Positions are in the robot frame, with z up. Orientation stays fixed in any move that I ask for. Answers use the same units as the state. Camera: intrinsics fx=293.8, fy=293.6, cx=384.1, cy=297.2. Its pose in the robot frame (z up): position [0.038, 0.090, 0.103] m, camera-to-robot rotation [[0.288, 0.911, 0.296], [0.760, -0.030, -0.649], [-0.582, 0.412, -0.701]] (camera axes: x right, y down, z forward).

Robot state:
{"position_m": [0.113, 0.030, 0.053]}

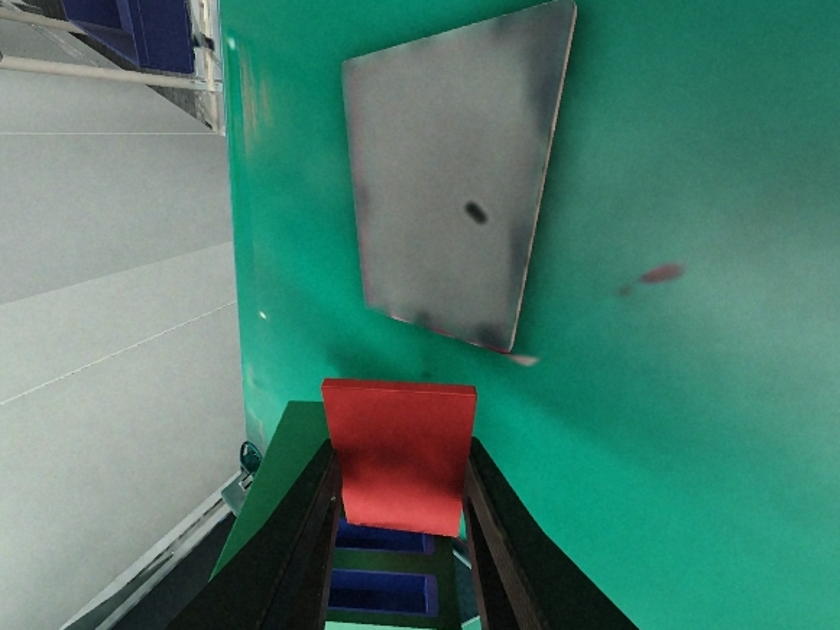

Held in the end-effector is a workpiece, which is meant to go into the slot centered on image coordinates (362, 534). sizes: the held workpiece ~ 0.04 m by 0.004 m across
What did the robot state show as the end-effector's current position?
[0.113, 0.030, 0.053]

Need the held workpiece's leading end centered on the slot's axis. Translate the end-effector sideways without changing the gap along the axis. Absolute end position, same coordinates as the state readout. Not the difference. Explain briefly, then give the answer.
Now at [0.113, 0.030, 0.053]
Move by [-0.003, -0.010, 0.010]
x: 0.113 - 0.003 = 0.110
y: 0.030 - 0.010 = 0.020
z: 0.053 + 0.010 = 0.063
Answer: [0.110, 0.020, 0.063]
